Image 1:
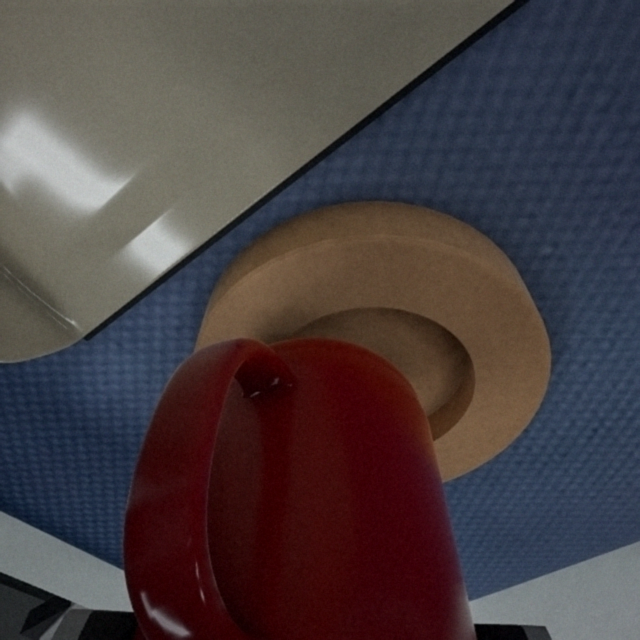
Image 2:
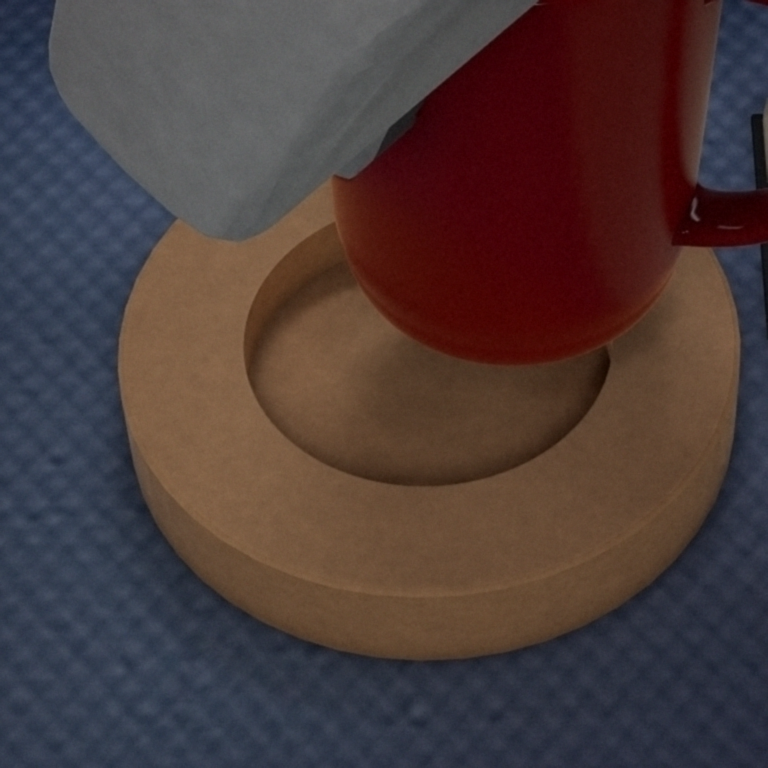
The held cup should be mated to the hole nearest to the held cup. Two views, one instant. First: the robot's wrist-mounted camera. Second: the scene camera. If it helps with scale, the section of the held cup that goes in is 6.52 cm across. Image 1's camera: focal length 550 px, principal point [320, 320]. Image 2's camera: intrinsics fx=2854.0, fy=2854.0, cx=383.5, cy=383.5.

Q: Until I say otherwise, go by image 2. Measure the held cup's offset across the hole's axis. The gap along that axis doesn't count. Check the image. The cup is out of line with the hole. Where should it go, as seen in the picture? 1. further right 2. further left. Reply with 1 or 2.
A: 2
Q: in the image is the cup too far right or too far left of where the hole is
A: too far right
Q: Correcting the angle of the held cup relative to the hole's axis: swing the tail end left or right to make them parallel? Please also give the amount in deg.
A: 1° left
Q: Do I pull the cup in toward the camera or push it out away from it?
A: Pull it in toward the camera, 8.8 mm.
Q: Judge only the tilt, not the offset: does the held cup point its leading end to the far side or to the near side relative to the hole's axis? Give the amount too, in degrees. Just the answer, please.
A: 1° to the far side
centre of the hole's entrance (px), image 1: [368, 391]
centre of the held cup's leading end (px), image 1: [315, 415]
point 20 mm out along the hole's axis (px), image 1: [372, 438]
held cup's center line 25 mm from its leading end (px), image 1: [313, 484]
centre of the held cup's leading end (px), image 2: [511, 239]
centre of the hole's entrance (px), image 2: [427, 337]
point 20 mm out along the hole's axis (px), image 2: [424, 268]
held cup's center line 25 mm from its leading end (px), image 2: [514, 148]
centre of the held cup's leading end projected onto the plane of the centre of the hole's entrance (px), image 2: [512, 299]
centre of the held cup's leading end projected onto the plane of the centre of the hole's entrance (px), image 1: [317, 376]
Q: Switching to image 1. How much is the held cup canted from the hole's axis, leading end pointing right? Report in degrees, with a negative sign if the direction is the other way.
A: 0
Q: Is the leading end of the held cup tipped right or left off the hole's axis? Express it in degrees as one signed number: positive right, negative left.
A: 0
